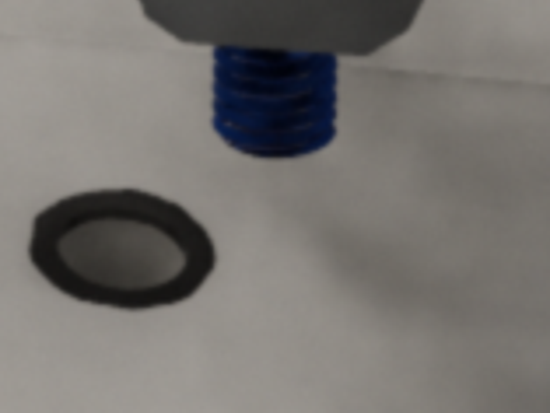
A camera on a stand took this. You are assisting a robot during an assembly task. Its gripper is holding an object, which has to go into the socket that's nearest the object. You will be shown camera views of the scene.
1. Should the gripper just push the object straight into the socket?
No. Tilt the object's top 8° right and 7° towards the camera, pivoting on its leading end. Move the object 9 mm left and 2 mm towards the camera. Then slide it straight in.
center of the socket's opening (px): [122, 248]
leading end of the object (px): [274, 130]
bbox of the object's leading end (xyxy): [211, 100, 336, 160]
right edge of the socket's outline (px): [187, 258]
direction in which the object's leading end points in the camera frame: [0.01, 0.87, 0.50]
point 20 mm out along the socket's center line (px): [155, 8]
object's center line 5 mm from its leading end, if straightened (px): [283, 69]
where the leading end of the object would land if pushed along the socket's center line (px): [255, 248]
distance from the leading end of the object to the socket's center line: 9 mm
